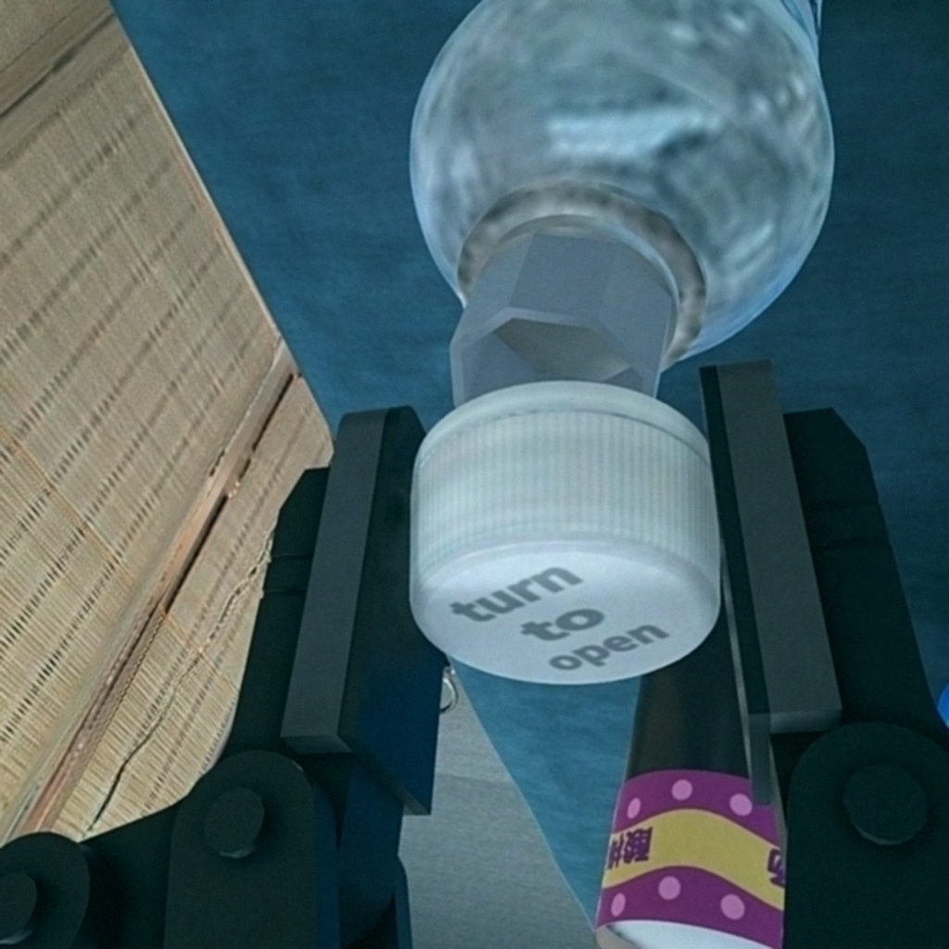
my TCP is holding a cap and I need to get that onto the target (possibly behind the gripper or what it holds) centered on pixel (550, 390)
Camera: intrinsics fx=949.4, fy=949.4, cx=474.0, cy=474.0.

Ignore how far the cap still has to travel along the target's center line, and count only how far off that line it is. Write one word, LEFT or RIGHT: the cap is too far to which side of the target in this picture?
RIGHT
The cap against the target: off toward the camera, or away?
toward the camera
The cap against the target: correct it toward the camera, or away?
away
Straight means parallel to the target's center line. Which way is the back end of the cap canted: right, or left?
It's canted right.
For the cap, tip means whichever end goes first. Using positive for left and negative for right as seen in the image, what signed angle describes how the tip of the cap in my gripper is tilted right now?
12°
